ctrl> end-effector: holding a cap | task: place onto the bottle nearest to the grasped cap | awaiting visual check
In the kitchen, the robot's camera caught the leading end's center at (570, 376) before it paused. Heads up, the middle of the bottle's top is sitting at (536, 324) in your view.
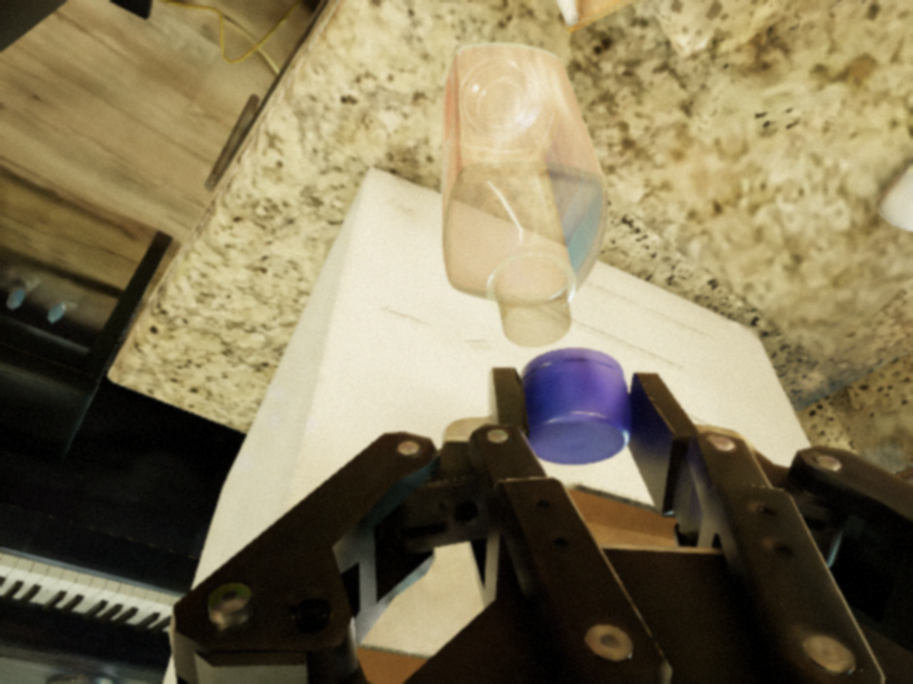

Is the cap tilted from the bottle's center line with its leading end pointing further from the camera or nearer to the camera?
nearer
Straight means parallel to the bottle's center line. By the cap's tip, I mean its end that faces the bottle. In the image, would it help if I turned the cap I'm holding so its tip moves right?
No
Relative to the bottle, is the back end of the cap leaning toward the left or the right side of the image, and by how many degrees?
Toward the left side, 5 degrees
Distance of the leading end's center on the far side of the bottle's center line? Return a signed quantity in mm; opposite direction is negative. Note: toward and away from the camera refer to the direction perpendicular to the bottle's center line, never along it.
-7.3
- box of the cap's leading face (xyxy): [518, 345, 623, 403]
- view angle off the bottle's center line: 45°
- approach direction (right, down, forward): [-0.02, -0.71, 0.70]
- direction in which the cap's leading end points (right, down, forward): [0.04, -0.80, 0.60]
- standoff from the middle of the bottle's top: 30.9 mm
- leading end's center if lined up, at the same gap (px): (548, 396)
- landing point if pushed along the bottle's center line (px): (556, 305)
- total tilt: 8°
